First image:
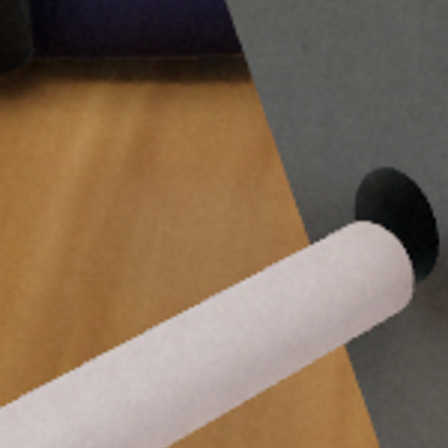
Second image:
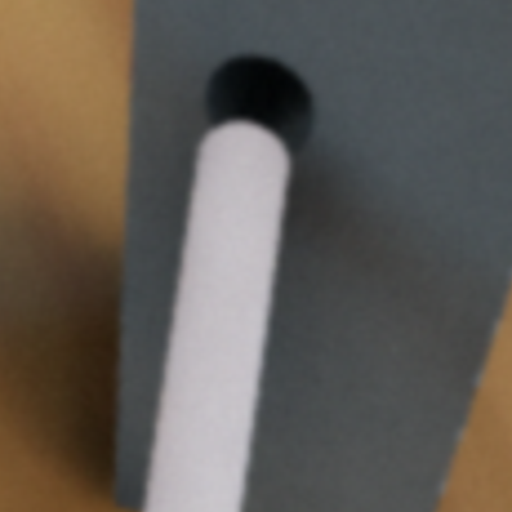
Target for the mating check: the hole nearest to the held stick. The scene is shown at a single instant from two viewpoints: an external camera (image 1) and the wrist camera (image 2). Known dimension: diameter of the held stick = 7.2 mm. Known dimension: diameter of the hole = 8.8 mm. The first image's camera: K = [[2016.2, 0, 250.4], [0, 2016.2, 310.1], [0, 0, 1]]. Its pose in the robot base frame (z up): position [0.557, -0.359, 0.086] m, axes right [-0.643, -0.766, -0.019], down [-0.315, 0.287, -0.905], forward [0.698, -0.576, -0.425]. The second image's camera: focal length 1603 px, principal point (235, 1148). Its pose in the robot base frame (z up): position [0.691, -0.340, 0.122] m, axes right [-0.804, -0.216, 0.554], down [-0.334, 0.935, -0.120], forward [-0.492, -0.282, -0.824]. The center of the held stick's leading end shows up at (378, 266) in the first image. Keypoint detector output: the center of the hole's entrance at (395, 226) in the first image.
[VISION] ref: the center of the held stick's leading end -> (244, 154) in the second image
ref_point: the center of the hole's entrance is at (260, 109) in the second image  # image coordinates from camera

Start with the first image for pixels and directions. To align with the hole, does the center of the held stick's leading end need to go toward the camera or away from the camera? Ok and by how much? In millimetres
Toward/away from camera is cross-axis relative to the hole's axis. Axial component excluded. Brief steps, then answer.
The first image: leading end at (378, 266), hole at (395, 226)
The second image: leading end at (244, 154), hole at (260, 109)
Let g be the gap along the axis, d the offset away from the first image's camera, and s the offset downward in the first image
s ≈ 2.3 mm
In the first image it looks 2.1 mm out along the axis: 0.77 g + 0.64 d - 0.01 s = 2.1
In the second image it looks -0.2 mm across the axis (right is positive): -0.99 d + 0.17 s = -0.2
Solving: g = 2.3 mm, d = 0.6 mm
So: Toward, 0.6 mm
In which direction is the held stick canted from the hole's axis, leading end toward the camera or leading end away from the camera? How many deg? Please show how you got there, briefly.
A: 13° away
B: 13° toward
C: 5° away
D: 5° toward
If it were straight, the held stick would be seen about 51° from end-on
It's seen about 46° from end-on
Its back end leans 51 - 46 = 5° toward the camera, so its leading end points away from the camera
So: C
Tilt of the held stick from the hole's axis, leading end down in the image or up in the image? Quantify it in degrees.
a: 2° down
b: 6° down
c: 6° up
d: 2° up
c
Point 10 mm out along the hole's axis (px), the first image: (291, 264)
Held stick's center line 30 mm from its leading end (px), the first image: (77, 432)
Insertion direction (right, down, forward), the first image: [0.77, -0.29, 0.58]
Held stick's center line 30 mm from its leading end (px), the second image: (195, 493)
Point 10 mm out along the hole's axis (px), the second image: (232, 206)
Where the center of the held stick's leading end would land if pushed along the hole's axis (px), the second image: (251, 132)
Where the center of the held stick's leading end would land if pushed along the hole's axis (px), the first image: (401, 257)
